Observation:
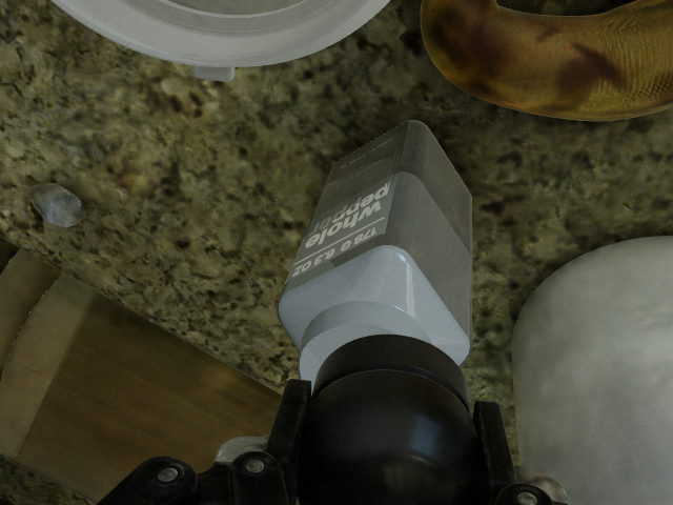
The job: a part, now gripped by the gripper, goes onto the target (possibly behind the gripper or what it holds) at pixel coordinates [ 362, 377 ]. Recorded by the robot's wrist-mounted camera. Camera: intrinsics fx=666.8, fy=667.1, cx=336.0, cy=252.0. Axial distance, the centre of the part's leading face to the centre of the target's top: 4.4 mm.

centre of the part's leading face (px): (390, 393)
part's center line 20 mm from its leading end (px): (388, 443)
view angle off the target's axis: 43.3°
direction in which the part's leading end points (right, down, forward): [0.10, -0.53, 0.84]
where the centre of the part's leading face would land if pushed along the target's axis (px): (392, 383)
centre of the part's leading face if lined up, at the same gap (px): (360, 387)
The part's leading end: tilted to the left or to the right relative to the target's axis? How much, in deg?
left, 3.4°
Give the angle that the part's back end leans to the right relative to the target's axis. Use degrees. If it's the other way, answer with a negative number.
3.4
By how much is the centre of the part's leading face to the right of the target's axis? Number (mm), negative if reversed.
9
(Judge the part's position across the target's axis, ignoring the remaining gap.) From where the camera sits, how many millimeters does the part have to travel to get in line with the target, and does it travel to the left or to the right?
9 mm, to the left
